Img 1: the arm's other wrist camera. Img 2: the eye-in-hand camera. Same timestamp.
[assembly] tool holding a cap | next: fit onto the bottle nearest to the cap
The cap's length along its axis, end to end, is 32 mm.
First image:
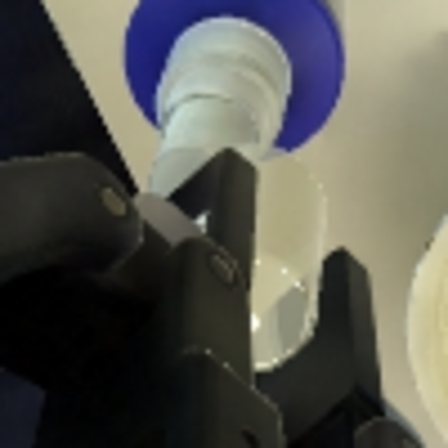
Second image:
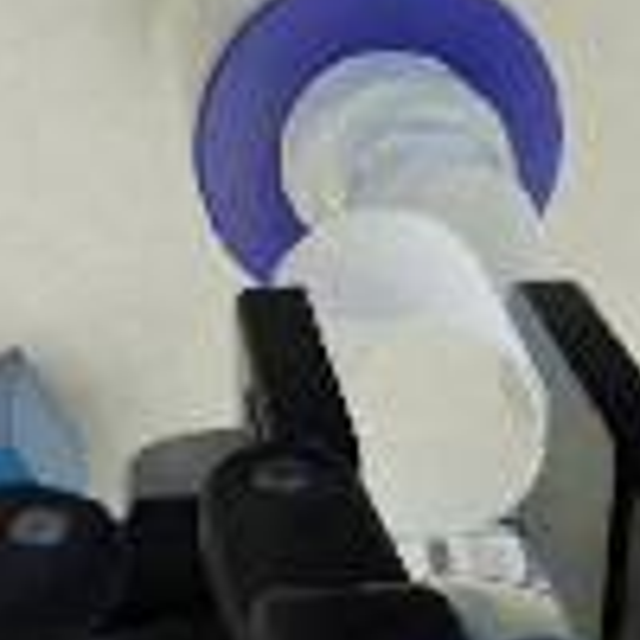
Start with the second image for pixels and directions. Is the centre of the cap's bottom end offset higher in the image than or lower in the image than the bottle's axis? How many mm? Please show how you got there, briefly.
Leading end at (376, 315), bottle at (461, 242)
Gap along the axis ≈ 2.0 mm
Pushed straight on, it lands at (373, 310)
Its miss has a component of 68.3 px toward the bottom of the picture
Scale that way ≈ 8.84 px/mm
Offset = 68.3 / 8.84 = 7.7 mm
=> Lower, 7.7 mm
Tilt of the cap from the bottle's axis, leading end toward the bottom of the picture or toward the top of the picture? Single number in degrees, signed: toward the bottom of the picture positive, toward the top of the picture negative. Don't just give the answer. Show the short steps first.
Leading end at (376, 315)
30 mm back along its center line: (432, 432)
If it were straight, that would be at (429, 412)
The difference has a component of 20.3 px toward the bottom of the picture
At about 10.23 px/mm, that's 20.3 / 10.23 = 2.0 mm
Its rear end leans asin(2.0 / 30) = 4° that way, so its leading end points toward the top of the picture
=> -4
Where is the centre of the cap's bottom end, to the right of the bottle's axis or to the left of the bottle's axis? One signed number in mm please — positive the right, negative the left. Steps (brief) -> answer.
Leading end at (376, 315), bottle at (461, 242)
Gap along the axis ≈ 2.0 mm
Pushed straight on, it lands at (373, 310)
Its miss has a component of 84.6 px to the left
Scale that way ≈ 9.17 px/mm
Offset = 84.6 / 9.17 = 9.2 mm
=> -9.2
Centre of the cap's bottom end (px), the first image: (258, 206)
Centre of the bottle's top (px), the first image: (194, 189)
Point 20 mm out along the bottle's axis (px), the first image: (175, 255)
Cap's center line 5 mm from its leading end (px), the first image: (256, 220)
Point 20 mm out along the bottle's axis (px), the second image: (505, 294)
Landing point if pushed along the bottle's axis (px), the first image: (259, 200)
